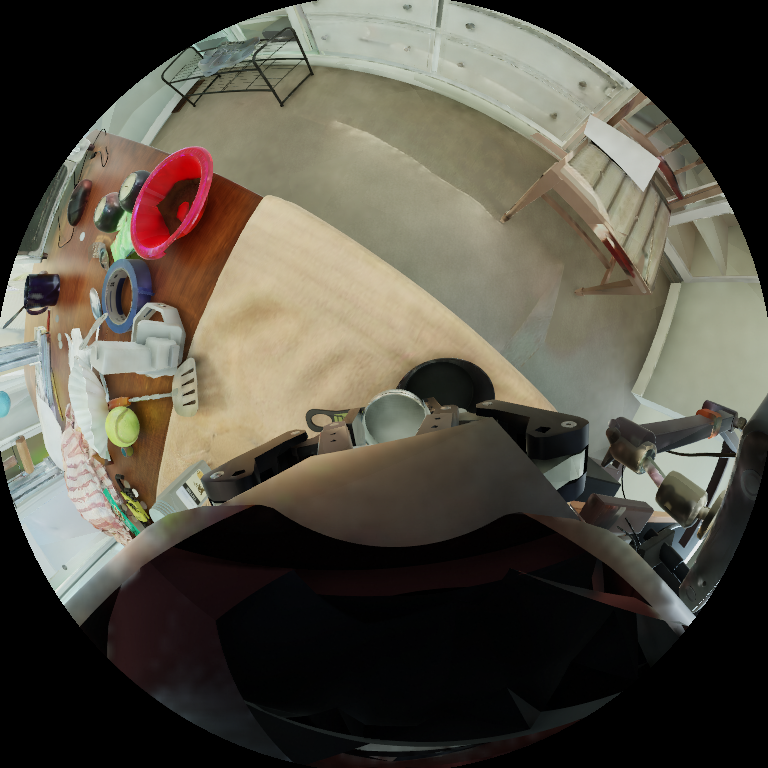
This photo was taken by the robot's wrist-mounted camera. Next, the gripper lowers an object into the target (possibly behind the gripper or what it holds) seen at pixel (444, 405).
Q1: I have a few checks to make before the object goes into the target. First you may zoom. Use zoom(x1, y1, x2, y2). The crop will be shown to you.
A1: zoom(180, 210, 490, 520)
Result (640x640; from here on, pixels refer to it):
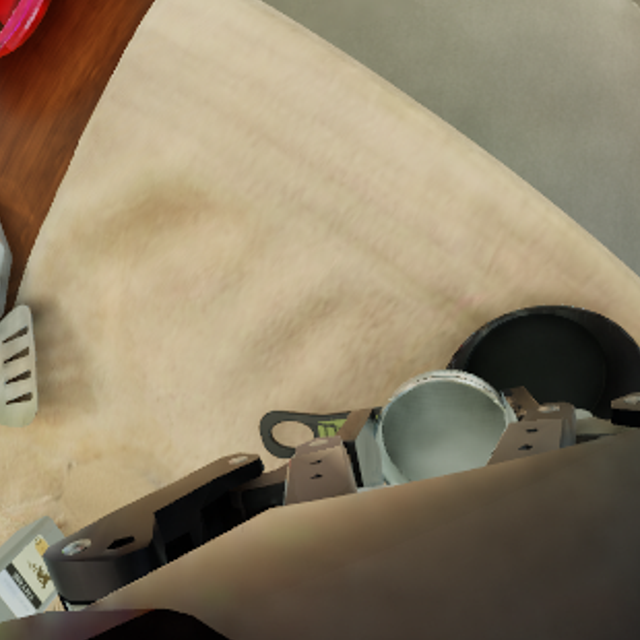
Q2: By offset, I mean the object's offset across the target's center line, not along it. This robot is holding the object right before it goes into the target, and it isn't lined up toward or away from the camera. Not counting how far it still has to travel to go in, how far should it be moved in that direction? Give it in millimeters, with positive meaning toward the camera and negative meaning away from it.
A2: -18 mm
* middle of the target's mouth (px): (546, 404)
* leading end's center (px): (446, 432)
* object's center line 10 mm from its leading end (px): (445, 445)
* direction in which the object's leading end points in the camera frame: [0.06, -0.25, 0.97]
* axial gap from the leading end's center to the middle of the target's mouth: 53 mm
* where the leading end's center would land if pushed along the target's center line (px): (448, 386)
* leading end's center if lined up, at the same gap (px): (571, 453)
